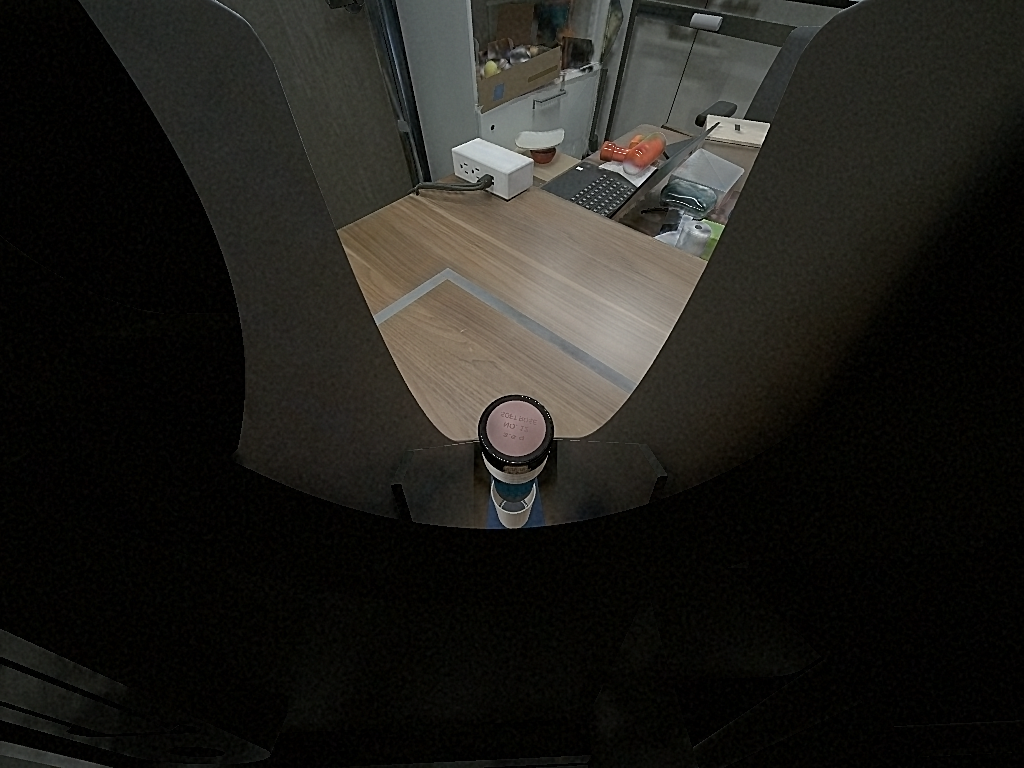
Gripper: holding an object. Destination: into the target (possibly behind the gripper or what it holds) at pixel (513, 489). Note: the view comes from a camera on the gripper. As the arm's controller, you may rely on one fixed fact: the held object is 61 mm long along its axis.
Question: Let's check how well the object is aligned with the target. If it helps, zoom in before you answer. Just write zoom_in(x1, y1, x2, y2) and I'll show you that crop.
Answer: zoom_in(450, 410, 580, 540)
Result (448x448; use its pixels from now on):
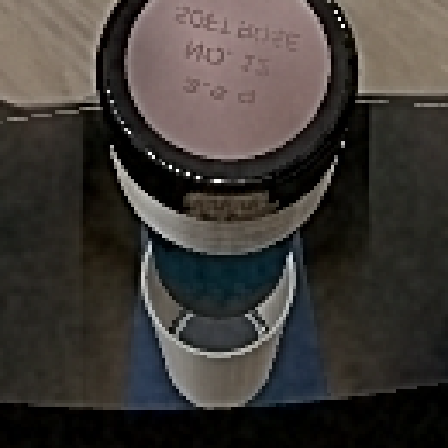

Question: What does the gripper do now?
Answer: Move the object 2 mm toward the bottom of the picture. Then slide it straight in.
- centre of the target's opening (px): [218, 274]
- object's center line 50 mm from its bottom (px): [225, 109]
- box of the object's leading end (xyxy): [153, 183, 286, 320]

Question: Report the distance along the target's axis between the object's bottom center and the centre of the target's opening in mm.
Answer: Hard to tell from nearly end-on: probably 0 to 15 mm. A look from the side would settle it.
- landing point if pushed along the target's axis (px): [219, 261]
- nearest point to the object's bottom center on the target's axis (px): [218, 263]
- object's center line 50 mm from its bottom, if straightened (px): [219, 92]
